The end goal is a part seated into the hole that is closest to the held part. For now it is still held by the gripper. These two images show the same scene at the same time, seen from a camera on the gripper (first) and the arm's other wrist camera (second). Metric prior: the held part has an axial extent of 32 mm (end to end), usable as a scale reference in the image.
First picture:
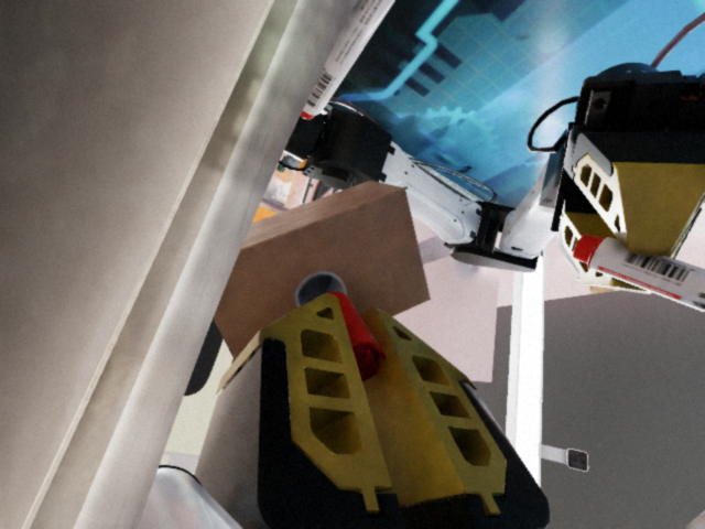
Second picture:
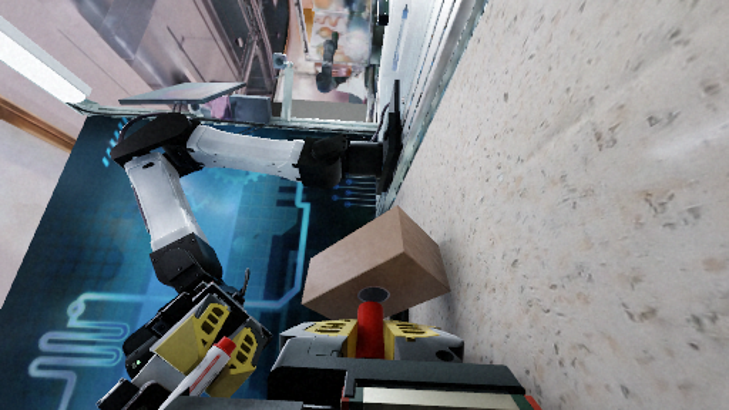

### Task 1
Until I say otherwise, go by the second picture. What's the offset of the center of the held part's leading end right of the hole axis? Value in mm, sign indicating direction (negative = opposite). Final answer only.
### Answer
-2

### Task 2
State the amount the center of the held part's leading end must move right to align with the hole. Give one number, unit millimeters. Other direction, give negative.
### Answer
2

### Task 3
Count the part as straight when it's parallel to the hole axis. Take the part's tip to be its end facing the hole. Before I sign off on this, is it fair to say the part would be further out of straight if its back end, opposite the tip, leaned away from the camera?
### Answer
No

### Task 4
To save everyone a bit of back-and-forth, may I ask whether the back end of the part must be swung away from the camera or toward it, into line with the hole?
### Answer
Away

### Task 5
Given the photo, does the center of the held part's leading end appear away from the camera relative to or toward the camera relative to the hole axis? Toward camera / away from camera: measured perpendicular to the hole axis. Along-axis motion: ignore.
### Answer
Toward
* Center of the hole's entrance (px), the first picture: (321, 295)
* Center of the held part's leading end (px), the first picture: (331, 309)
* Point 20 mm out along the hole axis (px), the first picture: (335, 317)
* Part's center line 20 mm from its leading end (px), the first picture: (346, 340)
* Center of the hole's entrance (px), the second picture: (373, 295)
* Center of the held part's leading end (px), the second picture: (370, 308)
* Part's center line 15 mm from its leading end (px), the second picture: (370, 332)
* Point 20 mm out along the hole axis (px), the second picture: (374, 325)
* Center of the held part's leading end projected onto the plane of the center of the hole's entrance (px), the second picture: (370, 294)
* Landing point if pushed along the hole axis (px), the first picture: (325, 299)

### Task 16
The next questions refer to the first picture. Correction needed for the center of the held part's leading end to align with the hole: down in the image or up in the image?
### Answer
Up
